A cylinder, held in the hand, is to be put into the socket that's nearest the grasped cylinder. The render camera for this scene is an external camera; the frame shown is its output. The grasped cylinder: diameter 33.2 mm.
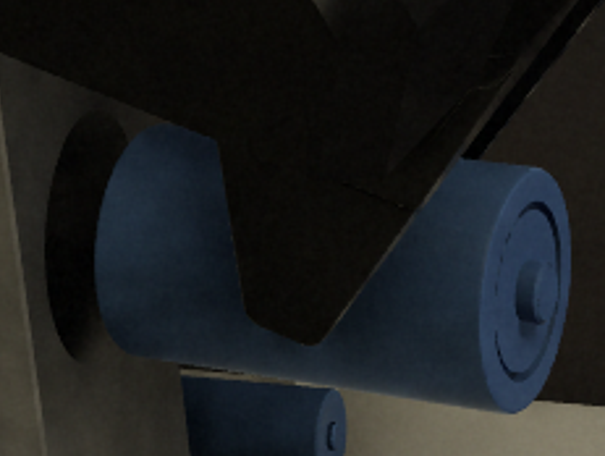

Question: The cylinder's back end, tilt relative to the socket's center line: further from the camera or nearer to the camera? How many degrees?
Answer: 6° nearer
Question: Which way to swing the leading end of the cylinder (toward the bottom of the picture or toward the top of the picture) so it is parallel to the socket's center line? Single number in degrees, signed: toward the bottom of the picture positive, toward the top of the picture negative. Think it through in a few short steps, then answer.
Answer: Leading end at (144, 239)
50 mm back along its center line: (472, 284)
If it were straight, that would be at (486, 257)
The difference has a component of 27.2 px toward the bottom of the picture
At about 7.36 px/mm, that's 27.2 / 7.36 = 3.7 mm
Its back end leans asin(3.7 / 50) = 4° that way, so its leading end points toward the top of the picture
Answer: 4
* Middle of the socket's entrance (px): (94, 236)
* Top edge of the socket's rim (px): (100, 108)
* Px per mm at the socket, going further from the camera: 2.6
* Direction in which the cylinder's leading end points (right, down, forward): [-0.84, -0.08, 0.53]
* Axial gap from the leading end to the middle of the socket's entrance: 7.6 mm
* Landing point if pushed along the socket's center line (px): (95, 236)
